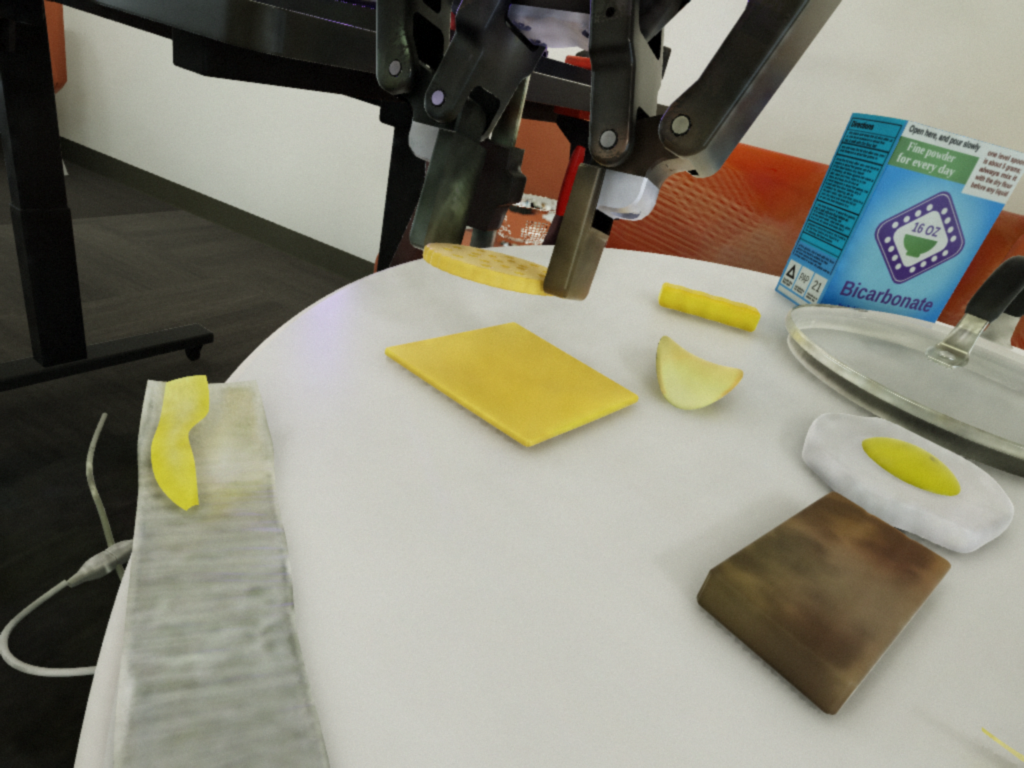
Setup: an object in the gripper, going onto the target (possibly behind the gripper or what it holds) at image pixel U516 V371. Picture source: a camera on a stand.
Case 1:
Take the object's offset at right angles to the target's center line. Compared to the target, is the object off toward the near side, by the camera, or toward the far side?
Toward the far side, 1.6 mm.
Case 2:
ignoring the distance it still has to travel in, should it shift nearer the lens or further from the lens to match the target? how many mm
nearer the lens, 1.6 mm
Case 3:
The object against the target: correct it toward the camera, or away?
toward the camera
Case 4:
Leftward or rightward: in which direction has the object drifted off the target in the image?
Leftward
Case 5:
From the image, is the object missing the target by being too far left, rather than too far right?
Yes
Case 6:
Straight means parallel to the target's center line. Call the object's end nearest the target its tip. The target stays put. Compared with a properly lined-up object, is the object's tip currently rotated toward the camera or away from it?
The tip is rotated 8° toward the camera.
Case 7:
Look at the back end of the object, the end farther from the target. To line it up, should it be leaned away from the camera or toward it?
Toward it
